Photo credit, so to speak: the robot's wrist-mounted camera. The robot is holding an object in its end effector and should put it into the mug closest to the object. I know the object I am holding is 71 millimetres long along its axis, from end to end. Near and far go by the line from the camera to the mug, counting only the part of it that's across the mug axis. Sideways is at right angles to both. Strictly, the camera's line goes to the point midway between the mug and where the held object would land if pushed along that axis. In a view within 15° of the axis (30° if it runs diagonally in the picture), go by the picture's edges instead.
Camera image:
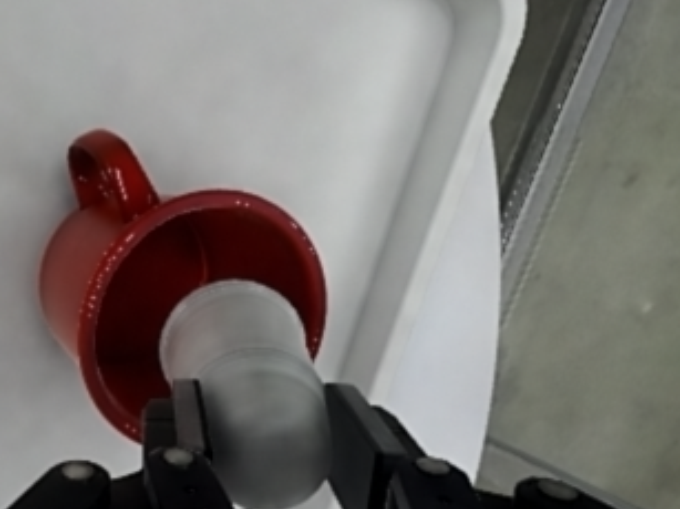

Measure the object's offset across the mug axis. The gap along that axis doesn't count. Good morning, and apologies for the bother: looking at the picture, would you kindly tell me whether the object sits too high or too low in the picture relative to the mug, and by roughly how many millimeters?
Too low, by 2.2 mm
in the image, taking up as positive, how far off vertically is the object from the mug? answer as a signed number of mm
-2.2 mm
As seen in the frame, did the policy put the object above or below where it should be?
Below
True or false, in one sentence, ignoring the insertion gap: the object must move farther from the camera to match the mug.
False, it must not move farther from the camera.
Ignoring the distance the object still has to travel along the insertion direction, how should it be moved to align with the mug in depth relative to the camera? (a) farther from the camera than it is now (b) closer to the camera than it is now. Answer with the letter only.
b
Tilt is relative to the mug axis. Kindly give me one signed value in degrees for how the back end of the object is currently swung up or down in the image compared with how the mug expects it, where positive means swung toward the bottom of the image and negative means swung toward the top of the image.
+14°
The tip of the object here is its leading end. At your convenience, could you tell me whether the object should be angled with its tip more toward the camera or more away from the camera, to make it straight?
Toward
